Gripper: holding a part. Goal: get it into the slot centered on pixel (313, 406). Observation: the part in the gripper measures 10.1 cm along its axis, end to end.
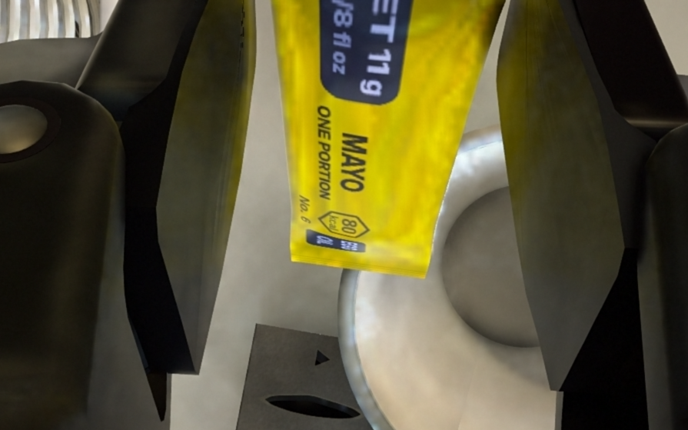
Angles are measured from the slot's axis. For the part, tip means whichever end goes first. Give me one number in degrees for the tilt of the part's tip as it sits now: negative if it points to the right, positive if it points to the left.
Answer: -5°

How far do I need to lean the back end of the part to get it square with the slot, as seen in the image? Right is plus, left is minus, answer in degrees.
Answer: 5°

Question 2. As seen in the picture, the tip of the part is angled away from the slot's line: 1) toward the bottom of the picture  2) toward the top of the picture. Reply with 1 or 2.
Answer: 1

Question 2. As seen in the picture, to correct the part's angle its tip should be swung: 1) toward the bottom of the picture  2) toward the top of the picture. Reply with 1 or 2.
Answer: 2

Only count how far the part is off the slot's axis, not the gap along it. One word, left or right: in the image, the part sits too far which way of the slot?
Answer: right

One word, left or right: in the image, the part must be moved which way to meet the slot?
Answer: left

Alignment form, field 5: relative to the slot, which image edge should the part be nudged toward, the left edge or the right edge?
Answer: Left edge

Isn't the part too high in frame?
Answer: Yes

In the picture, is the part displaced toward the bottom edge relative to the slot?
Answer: No

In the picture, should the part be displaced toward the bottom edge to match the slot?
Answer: Yes
